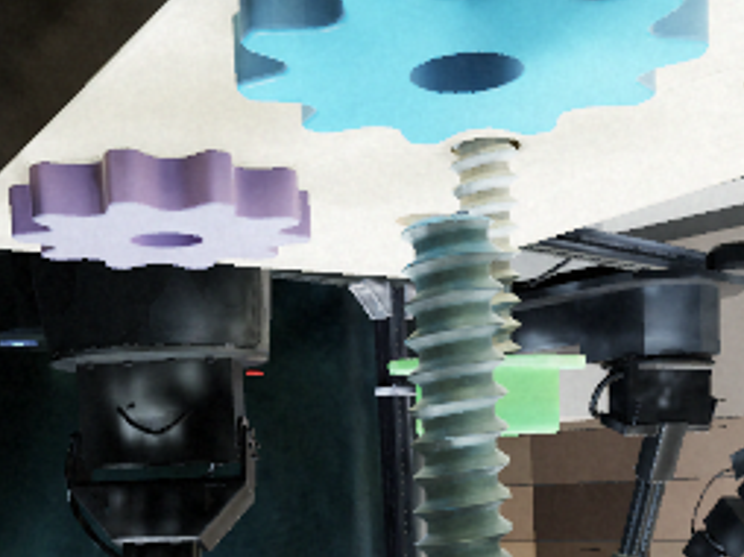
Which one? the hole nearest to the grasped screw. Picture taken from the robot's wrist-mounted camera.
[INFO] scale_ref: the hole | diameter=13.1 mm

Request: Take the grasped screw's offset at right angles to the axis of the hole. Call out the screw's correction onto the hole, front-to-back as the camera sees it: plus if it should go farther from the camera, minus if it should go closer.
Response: +2.1 mm
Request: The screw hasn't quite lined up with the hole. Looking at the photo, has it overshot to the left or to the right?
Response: It has overshot to the left.
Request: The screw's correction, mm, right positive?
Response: 3.1 mm
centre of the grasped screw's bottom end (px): (445, 220)
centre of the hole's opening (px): (466, 74)
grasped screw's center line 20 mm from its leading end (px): (453, 396)
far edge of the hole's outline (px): (466, 94)
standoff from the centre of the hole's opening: 16.7 mm
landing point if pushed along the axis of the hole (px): (439, 70)
